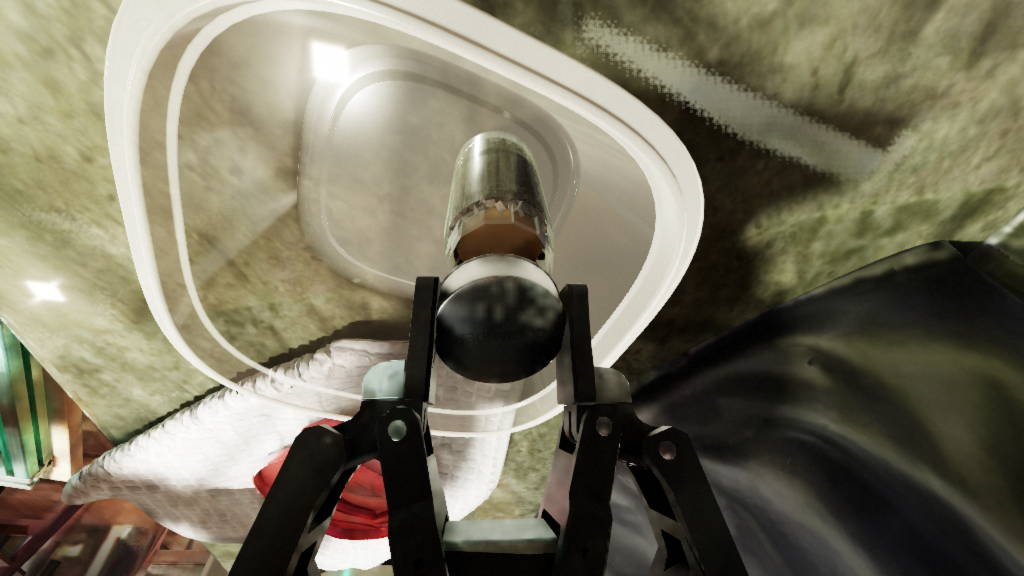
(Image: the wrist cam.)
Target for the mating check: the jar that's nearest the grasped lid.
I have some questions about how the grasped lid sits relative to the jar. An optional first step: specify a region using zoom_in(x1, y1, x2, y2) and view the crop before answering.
zoom_in(340, 160, 560, 380)
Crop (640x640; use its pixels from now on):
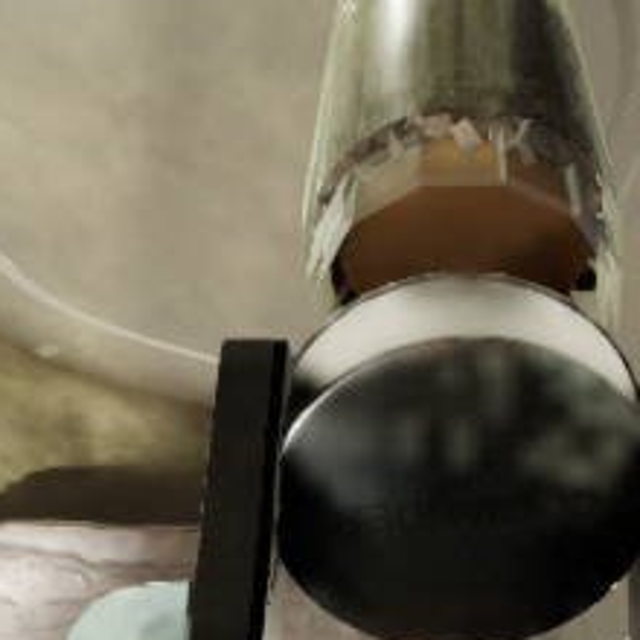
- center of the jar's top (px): (466, 311)
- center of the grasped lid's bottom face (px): (458, 436)
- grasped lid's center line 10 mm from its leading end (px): (462, 485)
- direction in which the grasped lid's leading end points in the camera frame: [-0.08, -0.51, 0.86]
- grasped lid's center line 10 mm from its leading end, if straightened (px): (460, 496)
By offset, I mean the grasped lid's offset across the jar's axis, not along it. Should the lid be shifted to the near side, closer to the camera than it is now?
Yes
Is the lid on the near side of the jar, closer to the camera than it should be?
No
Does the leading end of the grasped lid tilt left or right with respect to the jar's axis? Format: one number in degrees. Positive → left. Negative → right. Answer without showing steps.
2
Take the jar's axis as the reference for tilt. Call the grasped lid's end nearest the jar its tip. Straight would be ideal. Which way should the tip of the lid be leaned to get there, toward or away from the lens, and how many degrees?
Toward the lens, 9°
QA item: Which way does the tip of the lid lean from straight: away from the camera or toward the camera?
The tip leans 9° away from the camera.
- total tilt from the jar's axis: 9 degrees
